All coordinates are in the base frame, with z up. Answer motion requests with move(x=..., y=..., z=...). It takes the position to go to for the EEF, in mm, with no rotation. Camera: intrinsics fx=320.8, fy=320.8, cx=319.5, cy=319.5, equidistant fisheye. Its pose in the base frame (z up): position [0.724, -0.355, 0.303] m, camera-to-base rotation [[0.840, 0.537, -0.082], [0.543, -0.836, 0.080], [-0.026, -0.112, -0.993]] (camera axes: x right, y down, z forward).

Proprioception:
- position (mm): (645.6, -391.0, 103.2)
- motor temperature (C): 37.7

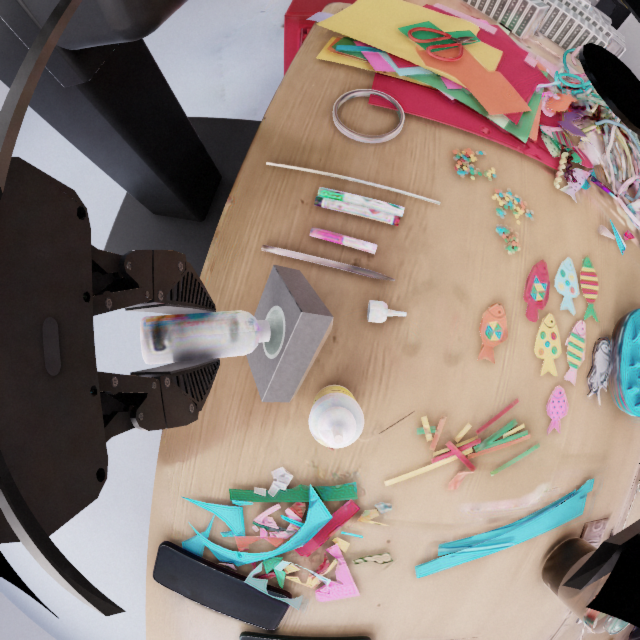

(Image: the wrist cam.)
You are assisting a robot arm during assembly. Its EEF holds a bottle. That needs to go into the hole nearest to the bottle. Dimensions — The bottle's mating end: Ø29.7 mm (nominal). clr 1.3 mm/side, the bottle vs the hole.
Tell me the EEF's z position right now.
103.2 mm
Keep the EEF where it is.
move(x=645.6, y=-391.0, z=103.2)
